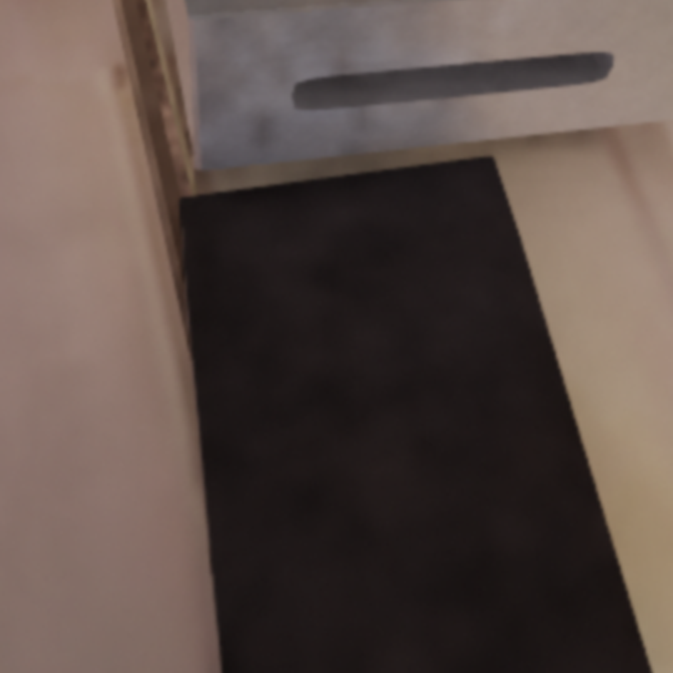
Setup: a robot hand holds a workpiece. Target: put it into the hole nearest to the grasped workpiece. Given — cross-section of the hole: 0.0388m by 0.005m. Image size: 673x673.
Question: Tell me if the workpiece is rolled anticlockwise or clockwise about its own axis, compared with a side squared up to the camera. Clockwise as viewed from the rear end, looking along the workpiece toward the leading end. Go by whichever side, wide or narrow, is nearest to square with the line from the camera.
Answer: Clockwise
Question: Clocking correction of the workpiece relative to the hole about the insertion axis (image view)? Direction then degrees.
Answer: CW 6.0 deg
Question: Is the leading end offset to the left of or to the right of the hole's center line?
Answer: Left
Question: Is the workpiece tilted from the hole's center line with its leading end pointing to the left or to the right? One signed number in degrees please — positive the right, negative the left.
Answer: 4.4
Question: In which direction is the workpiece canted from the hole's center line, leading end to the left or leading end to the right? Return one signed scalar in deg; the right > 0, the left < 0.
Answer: 4.4
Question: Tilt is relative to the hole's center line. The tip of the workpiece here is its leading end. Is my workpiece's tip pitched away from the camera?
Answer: No.
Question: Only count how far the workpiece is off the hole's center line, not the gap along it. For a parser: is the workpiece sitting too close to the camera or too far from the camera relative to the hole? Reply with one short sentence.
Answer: It is too far from the camera.
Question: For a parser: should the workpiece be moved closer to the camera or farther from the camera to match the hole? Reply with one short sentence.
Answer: It should be moved closer to the camera.
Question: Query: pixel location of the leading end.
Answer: (337, 177)
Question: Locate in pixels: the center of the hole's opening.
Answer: (457, 80)
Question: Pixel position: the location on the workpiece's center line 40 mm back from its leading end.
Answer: (399, 489)
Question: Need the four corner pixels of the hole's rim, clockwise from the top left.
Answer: (292, 79), (618, 49), (608, 82), (291, 113)
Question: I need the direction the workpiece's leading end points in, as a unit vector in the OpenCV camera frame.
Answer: [-0.16, -0.74, 0.65]
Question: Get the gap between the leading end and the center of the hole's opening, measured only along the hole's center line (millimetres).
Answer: 2 mm
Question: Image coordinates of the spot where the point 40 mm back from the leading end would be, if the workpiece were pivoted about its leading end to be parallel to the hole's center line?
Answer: (427, 474)
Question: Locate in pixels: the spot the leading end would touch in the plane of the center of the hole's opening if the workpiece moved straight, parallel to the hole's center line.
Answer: (335, 168)
